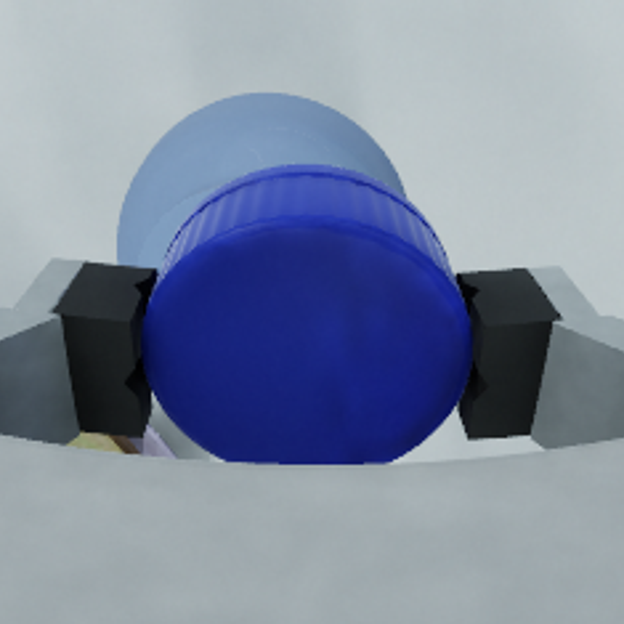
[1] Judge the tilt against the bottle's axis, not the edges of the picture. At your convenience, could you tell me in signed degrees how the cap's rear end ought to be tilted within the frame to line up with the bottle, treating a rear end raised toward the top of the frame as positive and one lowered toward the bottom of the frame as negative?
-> +16°

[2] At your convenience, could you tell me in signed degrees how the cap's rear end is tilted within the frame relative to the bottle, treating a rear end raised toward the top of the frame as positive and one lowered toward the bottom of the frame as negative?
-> -16°

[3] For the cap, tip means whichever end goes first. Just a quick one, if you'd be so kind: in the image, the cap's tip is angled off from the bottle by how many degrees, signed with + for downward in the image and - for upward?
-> -16°

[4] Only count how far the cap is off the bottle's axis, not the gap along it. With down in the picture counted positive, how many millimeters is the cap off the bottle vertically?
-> -1.6 mm

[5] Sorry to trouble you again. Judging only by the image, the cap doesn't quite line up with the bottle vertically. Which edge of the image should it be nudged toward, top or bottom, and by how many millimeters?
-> Bottom, 1.6 mm

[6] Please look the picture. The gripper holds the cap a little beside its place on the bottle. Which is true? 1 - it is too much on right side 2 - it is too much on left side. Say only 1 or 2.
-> 1

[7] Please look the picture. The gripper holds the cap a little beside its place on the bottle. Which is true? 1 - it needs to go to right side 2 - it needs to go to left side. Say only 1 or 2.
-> 2

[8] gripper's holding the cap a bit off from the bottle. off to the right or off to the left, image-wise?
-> to the right
